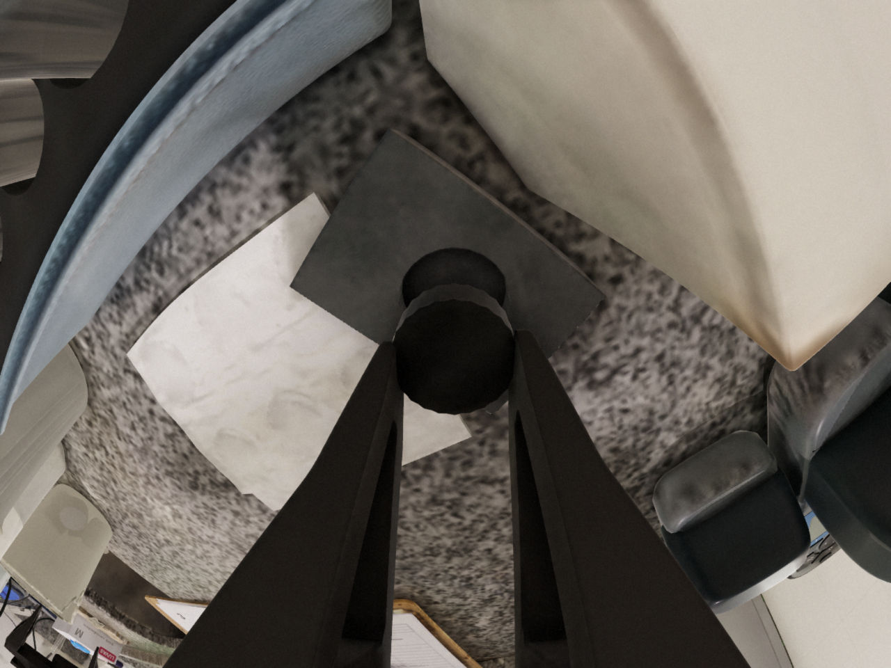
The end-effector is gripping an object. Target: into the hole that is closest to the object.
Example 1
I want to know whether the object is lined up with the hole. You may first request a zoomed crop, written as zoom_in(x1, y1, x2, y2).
zoom_in(360, 210, 560, 410)
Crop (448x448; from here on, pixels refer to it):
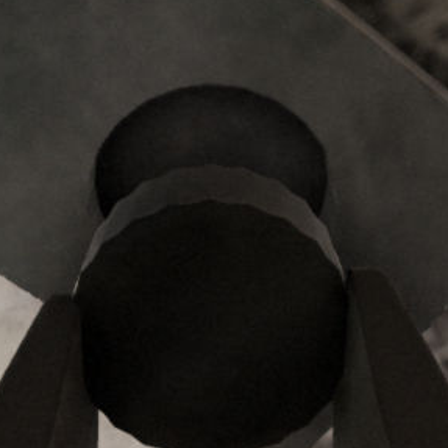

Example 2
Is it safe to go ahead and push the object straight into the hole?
Not yet. Swing the object's back end 4° further from the camera, pivoting on its leading end. Move the object 4.1 mm nearer to the camera. Then slide it straight in.

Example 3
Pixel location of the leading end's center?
(211, 284)

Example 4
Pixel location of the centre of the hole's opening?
(211, 205)

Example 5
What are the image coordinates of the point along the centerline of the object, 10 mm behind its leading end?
(211, 328)

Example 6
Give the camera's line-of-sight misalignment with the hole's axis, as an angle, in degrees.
22°

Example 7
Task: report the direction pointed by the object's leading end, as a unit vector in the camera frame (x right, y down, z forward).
[0.02, -0.39, 0.92]

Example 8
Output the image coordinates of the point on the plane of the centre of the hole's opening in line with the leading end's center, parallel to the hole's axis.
(211, 239)

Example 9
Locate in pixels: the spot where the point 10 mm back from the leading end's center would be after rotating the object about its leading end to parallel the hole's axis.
(212, 334)
